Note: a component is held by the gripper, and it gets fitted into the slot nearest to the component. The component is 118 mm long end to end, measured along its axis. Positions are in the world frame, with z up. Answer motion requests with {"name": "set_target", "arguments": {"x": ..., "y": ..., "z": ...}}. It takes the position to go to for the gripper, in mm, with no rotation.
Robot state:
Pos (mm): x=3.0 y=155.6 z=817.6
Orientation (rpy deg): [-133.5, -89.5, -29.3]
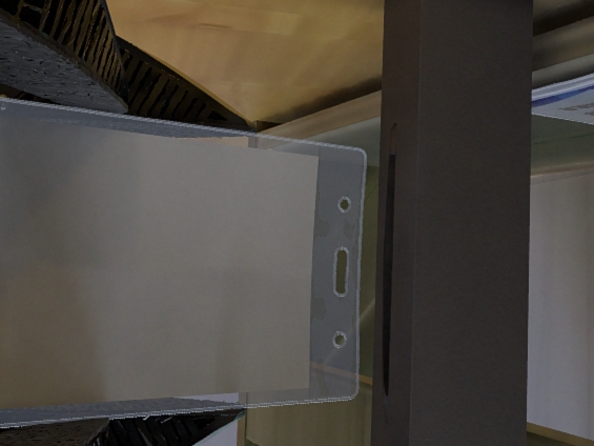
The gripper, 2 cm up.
{"name": "set_target", "arguments": {"x": 3.0, "y": 155.6, "z": 837.6}}
